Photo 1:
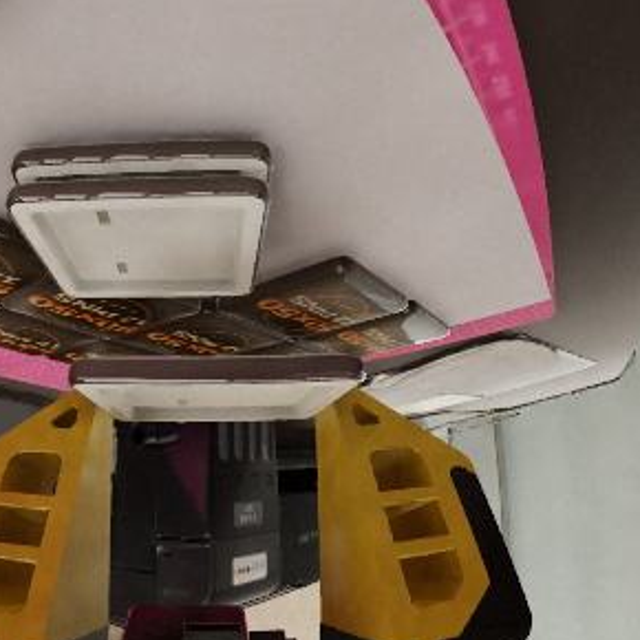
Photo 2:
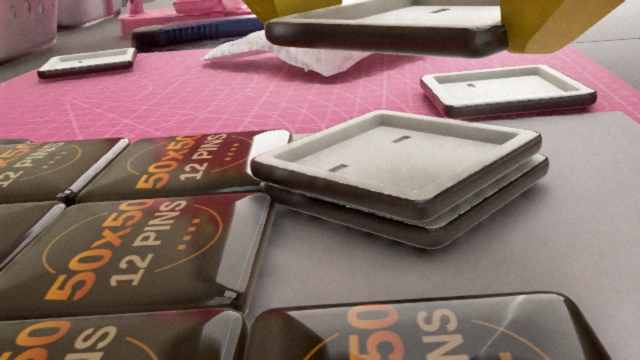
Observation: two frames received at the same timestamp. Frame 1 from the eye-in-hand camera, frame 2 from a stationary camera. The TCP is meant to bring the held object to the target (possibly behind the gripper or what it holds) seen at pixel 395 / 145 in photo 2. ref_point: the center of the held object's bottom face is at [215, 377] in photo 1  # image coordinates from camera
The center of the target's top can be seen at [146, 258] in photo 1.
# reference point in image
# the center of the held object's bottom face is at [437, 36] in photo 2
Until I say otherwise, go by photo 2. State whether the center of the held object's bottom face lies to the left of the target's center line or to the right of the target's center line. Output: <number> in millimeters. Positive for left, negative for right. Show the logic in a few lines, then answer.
Leading end at [437, 36], target at [395, 145]
Gap along the axis ≈ 26.0 mm
Pushed straight on, it lands at [440, 160]
Its miss has a component of 44.4 px right
Scale that way ≈ 4.56 px/mm
Offset = 44.4 / 4.56 = 9.7 mm
=> -9.7
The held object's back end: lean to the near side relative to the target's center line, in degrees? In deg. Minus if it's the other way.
0
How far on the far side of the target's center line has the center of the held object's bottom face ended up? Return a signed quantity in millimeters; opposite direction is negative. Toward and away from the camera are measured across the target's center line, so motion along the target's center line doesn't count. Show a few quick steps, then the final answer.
Photo 2: leading end at [437, 36], target at [395, 145]
Photo 1: leading end at [215, 377], target at [146, 258]
Let g be the gap along the axis, d the offset away from photo 2's camera, and s the offset to the right in photo 2
s ≈ 9.8 mm
In photo 2 it looks 21.0 mm out along the axis: 0.95 g + 0.31 d - 0.01 s = 21.0
In photo 1 it looks 15.0 mm across the axis (right is positive): -0.69 d + 0.73 s = 15.0
Solving: g = 25.9 mm, d = -11.4 mm
=> -11.4
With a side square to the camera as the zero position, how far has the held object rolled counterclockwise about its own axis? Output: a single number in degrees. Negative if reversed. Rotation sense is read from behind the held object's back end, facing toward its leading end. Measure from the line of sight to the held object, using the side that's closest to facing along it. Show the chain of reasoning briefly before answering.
Across its leading end, its midline runs from [348, 32] to [551, 41]
Square to the camera, that would run from [321, 44] to [562, 28]
So it's rolled about 34° clockwise
=> -34
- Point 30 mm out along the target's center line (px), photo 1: [142, 393]
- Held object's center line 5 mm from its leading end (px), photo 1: [215, 401]
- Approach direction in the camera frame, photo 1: [-0.01, -0.91, 0.42]
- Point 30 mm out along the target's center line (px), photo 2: [388, 12]
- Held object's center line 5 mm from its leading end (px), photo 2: [437, 10]
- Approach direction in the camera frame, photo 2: [0.09, 0.93, 0.35]
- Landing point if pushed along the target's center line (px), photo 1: [213, 263]
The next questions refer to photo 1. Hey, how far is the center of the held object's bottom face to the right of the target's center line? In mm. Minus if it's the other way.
14.8
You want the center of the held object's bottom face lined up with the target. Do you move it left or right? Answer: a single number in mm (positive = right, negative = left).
-14.8
